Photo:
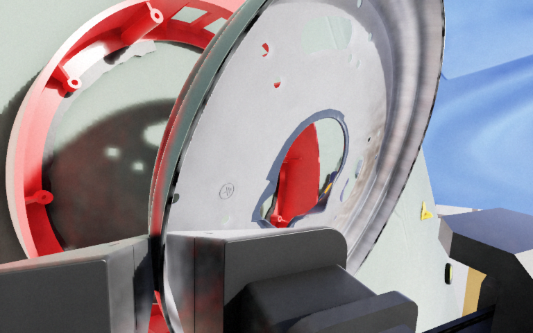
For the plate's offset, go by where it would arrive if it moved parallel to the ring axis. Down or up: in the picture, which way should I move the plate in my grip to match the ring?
up
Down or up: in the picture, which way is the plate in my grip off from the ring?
down
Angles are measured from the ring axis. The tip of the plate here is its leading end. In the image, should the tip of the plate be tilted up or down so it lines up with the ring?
down
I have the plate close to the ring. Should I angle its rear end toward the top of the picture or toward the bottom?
Top
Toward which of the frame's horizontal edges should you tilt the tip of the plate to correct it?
Toward the bottom edge
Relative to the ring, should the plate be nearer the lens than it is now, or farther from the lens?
Nearer
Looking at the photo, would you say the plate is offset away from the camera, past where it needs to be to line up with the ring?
Yes
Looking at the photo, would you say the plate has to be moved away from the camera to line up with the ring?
No
